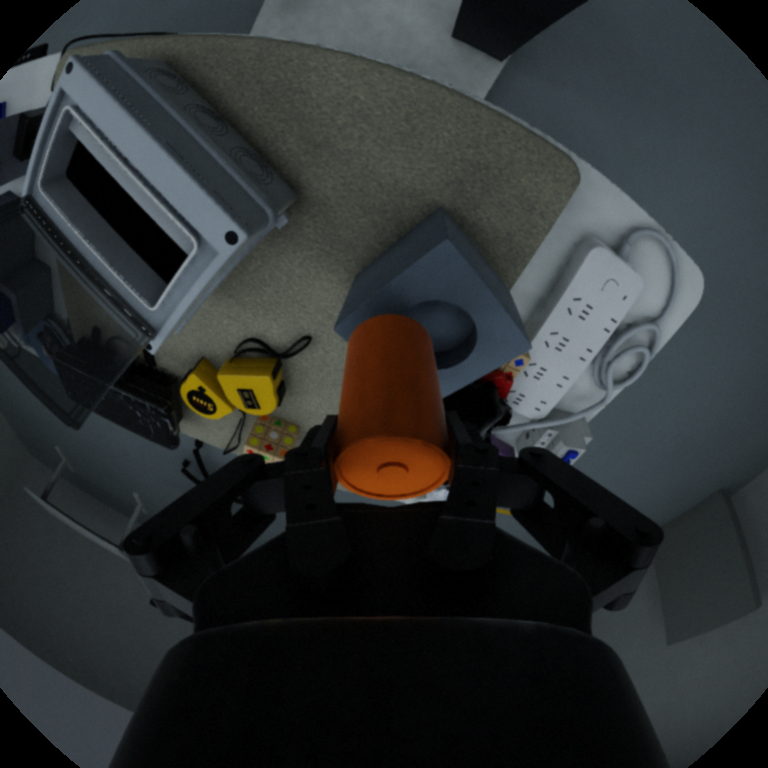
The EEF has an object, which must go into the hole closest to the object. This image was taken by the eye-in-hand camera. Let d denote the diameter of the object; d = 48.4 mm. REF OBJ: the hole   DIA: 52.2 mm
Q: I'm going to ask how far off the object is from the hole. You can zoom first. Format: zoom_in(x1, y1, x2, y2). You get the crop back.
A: zoom_in(260, 220, 590, 550)
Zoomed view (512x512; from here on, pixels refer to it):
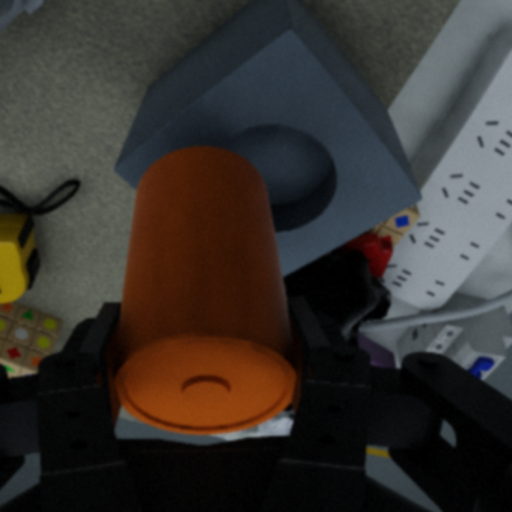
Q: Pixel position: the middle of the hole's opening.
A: (271, 182)
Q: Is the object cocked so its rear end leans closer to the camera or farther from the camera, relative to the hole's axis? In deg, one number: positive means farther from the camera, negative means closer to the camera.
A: 0
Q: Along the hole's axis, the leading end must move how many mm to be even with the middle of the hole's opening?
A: 20.4 mm
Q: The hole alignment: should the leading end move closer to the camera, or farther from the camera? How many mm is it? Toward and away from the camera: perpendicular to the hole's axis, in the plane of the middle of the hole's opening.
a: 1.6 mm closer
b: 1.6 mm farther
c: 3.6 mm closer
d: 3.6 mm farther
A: d
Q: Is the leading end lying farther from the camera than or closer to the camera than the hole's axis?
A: Closer
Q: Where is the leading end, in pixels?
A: (201, 201)
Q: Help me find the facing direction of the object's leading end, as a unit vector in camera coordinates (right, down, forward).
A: [0.00, -0.68, 0.73]
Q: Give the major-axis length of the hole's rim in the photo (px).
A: 130
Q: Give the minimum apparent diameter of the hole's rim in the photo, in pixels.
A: 106
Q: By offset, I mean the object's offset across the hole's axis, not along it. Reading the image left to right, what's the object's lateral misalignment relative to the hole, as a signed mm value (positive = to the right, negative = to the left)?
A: -26.2 mm
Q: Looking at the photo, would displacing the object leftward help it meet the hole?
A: No
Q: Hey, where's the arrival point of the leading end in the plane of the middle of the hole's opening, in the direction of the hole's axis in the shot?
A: (206, 170)
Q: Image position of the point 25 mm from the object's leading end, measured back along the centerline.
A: (202, 247)
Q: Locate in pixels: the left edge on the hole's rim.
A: (205, 178)
